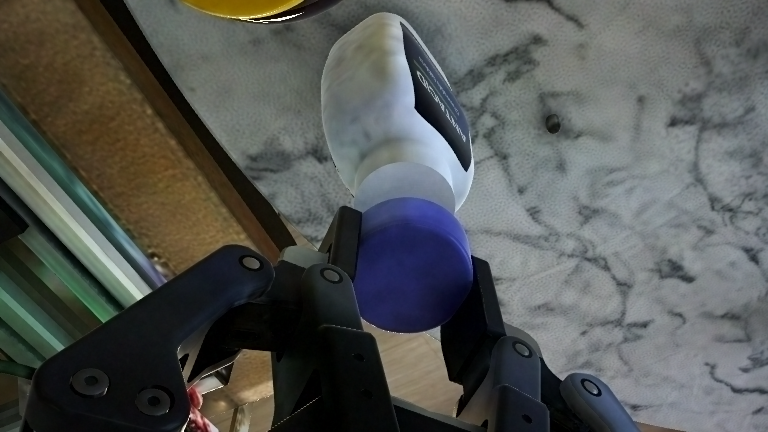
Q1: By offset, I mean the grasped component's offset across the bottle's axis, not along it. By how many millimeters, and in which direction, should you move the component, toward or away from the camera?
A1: 1.8 mm toward the camera
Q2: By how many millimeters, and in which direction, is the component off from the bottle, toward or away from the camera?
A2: 1.8 mm away from the camera
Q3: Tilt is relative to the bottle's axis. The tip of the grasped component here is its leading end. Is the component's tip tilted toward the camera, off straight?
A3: No.
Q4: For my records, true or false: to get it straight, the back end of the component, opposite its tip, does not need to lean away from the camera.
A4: False
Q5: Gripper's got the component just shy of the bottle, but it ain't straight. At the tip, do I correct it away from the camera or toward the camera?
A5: Toward
